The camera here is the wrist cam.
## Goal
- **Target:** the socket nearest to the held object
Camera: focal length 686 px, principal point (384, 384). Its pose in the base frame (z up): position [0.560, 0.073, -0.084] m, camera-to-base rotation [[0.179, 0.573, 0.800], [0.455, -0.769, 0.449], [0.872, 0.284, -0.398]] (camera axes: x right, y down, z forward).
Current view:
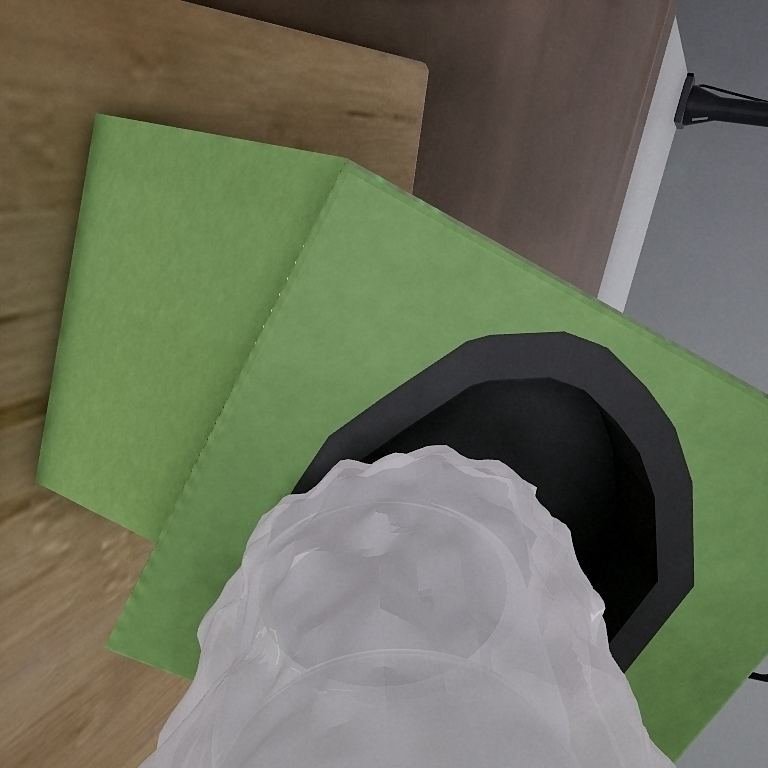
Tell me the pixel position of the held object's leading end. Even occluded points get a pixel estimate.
(399, 591)

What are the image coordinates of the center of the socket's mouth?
(490, 559)

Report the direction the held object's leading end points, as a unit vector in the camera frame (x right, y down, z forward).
[-0.04, -0.44, 0.90]

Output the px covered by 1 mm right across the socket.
6.3

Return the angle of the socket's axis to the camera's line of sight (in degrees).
35 deg

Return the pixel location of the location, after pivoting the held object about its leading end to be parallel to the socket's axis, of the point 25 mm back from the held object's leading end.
(413, 720)

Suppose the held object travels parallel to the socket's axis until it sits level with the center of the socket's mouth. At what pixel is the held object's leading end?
(397, 574)

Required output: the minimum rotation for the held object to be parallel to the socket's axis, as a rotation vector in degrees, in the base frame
[-2, -3, -6]

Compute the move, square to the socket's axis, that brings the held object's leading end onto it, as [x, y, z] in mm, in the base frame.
[1.2, 8.5, 12.4]

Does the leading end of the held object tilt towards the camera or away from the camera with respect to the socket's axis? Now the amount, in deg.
towards, 7 deg

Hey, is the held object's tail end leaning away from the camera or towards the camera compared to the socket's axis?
away

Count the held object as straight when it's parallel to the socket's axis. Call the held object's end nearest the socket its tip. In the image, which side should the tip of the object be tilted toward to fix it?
Left

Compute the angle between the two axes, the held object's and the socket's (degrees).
7 deg
